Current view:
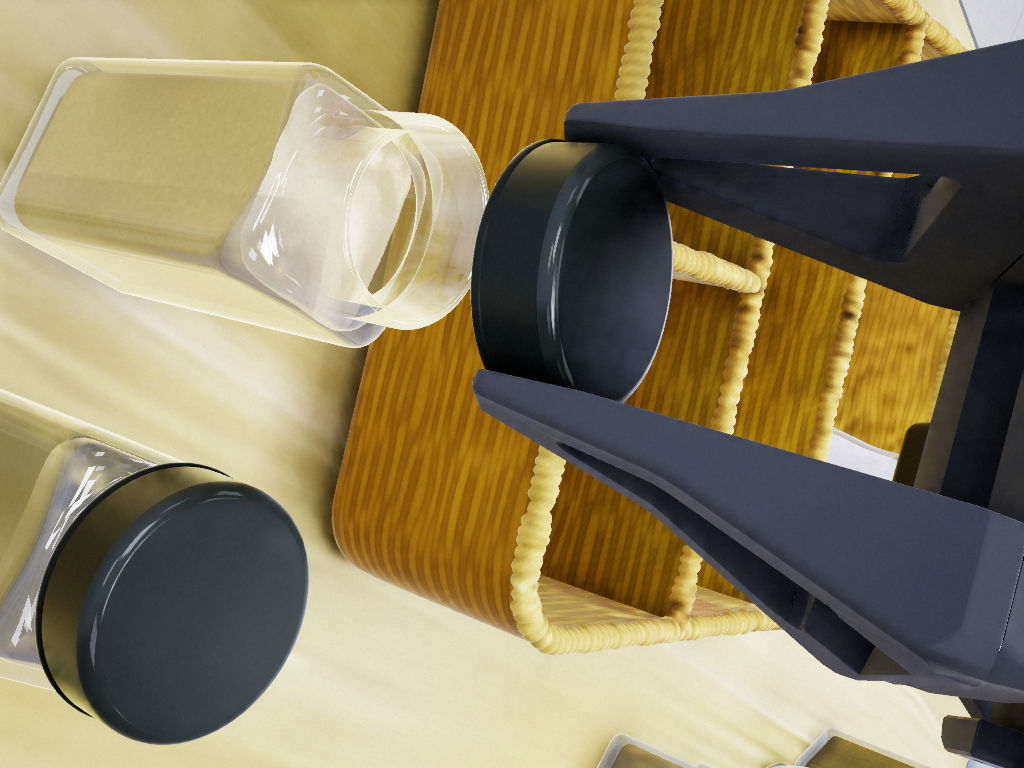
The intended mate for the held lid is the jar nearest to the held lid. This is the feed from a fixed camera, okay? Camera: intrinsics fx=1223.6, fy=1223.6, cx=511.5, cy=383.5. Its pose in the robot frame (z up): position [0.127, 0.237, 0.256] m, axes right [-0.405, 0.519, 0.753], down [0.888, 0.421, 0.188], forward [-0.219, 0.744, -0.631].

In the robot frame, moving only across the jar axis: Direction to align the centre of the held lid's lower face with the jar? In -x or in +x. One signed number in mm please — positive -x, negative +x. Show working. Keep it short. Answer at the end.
Move down in the image ≈ -5.1 mm, along [0.91, 0.41, 0.00]
Move away from the camera ≈ -2.6 mm, along [-0.41, 0.91, 0.00]
x: -5.1 × 0.91 + -2.6 × -0.41 = -3.6 mm
Final answer: +3.6
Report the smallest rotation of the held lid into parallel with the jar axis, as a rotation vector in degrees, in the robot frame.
[6, 7, 0]
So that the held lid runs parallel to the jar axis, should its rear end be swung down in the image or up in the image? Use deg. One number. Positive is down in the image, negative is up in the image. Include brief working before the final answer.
Leading end at (544, 275)
10 mm back along its center line: (599, 280)
If it were straight, that would be at (593, 283)
The difference has a component of 3.8 px up in the image
At about 6.37 px/mm, that's 3.8 / 6.37 = 0.6 mm
Its rear end leans asin(0.6 / 10) = 3° that way, so its leading end points down in the image
Final answer: +3
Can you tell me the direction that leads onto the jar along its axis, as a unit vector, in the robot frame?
[0.00, 0.00, -1.00]
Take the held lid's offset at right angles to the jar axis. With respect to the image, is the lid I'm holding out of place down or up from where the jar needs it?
down
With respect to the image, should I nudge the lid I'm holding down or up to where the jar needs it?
up
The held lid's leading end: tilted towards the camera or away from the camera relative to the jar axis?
towards
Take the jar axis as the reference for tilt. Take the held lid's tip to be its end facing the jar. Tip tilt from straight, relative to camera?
8° toward the camera.
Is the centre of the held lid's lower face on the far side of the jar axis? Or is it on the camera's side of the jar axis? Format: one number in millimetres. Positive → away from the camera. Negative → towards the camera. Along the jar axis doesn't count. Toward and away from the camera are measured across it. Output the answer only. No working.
+2.6
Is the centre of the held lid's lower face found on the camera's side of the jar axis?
no
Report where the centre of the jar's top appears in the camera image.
(421, 224)
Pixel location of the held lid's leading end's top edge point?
(559, 140)
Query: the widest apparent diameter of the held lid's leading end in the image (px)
270
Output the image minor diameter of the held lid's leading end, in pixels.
137
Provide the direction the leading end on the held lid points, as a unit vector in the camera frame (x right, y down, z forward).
[-0.84, -0.13, 0.52]
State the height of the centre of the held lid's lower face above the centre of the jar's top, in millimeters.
26.8
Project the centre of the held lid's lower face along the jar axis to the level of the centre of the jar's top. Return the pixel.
(427, 255)
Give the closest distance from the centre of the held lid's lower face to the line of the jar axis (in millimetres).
5.7
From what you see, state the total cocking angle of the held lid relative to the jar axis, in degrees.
9
